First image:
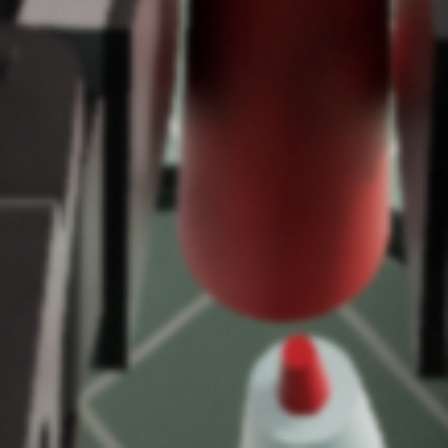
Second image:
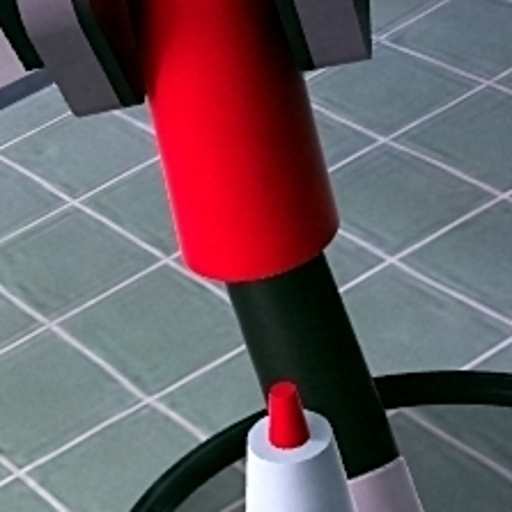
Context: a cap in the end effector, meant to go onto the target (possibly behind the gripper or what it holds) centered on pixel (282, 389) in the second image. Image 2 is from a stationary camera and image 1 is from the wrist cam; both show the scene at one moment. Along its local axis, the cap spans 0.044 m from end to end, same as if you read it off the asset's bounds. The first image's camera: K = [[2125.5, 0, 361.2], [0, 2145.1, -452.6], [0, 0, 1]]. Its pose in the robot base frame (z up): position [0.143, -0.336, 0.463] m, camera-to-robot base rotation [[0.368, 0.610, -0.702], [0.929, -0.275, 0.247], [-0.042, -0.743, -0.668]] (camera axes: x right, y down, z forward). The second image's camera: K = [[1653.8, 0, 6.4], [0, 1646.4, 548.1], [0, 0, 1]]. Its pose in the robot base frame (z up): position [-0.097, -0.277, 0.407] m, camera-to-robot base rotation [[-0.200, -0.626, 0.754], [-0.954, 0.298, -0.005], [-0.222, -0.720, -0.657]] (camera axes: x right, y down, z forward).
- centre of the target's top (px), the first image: [298, 351]
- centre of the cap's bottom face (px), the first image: [283, 221]
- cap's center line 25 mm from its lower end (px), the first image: [287, 48]
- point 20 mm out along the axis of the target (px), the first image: [283, 229]
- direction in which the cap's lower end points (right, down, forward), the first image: [-0.04, 0.72, 0.69]
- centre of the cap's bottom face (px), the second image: [260, 237]
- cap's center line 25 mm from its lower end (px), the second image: [209, 21]
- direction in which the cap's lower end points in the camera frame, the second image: [0.29, 0.74, 0.61]
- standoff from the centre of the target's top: 21.1 mm
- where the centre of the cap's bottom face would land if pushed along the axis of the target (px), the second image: [282, 390]
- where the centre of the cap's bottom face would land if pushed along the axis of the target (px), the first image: [299, 351]
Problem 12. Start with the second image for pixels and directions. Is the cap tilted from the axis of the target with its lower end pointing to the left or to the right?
right
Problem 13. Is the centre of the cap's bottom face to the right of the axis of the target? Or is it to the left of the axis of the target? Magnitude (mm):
left, 0.1 mm
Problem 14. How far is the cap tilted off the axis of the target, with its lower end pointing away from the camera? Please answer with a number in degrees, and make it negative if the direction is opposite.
-3
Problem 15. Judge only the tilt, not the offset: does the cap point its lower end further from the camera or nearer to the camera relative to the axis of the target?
nearer
